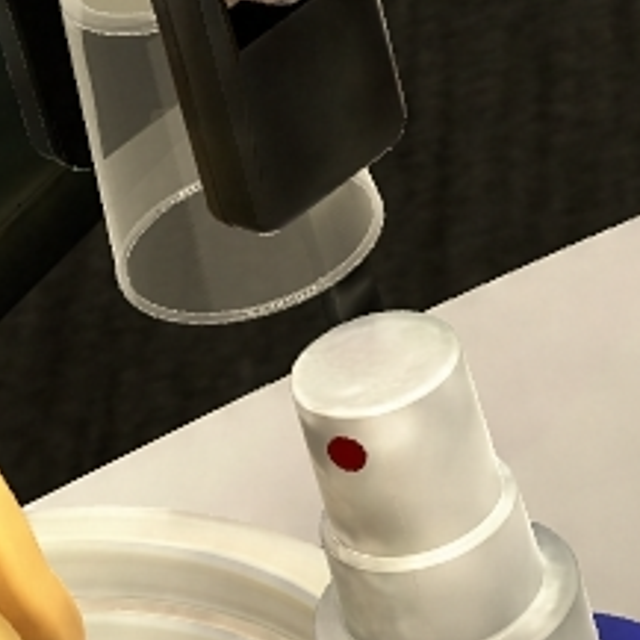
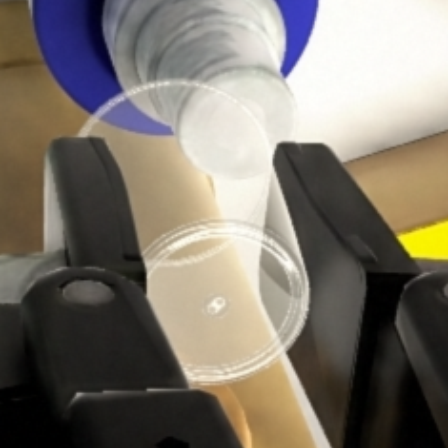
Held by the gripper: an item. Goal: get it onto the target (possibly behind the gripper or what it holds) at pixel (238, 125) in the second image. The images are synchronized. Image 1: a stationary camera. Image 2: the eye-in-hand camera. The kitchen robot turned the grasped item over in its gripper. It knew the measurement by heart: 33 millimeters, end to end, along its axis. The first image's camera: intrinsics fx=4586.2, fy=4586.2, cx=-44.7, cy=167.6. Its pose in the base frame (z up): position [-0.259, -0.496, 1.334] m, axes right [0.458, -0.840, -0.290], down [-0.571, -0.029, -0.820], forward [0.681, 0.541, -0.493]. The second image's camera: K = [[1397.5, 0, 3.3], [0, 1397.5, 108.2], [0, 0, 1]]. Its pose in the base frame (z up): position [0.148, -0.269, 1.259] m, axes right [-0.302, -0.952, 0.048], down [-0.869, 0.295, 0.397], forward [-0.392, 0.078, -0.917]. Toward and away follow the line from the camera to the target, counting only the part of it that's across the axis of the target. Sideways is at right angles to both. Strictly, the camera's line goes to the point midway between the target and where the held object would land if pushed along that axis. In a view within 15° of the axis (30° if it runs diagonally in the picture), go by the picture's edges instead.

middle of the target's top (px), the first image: [373, 360]
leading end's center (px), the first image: [250, 242]
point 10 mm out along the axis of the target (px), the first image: [348, 278]
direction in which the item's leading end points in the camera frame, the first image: [0.29, 0.82, 0.49]
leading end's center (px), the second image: [169, 174]
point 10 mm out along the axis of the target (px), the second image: [253, 156]
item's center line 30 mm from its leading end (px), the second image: [211, 292]
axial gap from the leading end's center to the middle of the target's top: 12.2 mm
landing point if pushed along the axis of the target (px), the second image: [155, 135]
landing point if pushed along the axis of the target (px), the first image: [281, 341]
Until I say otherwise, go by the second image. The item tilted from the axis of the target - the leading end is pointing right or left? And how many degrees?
0.0°
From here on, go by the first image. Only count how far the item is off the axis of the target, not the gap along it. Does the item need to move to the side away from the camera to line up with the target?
No
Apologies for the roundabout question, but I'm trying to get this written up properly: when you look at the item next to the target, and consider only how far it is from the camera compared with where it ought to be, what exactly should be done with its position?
Move it closer to the camera
